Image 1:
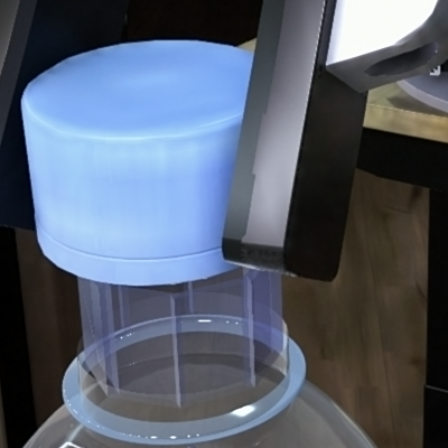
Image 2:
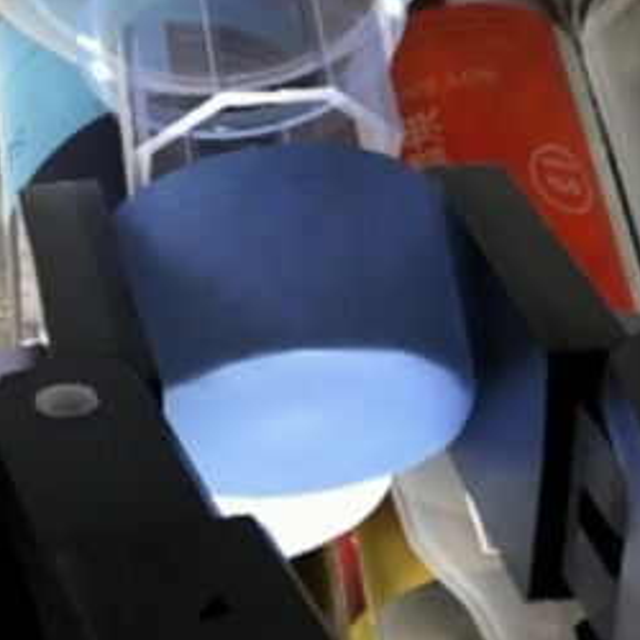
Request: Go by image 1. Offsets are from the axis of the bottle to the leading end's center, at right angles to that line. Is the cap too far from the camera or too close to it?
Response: Too close to the camera, by 2 mm.

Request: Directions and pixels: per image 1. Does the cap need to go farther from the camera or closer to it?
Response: Farther from the camera, by 2 mm.

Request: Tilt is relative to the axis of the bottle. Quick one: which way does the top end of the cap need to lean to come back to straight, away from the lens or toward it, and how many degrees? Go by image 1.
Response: Away from the lens, 4.5°

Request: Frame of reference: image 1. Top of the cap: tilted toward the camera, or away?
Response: Toward

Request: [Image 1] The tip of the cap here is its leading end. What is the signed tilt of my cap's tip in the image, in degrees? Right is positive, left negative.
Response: 1.8°

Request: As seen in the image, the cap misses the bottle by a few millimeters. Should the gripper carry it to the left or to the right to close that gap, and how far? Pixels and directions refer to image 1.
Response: To the right, 1 mm

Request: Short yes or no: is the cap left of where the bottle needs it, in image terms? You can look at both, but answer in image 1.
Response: Yes
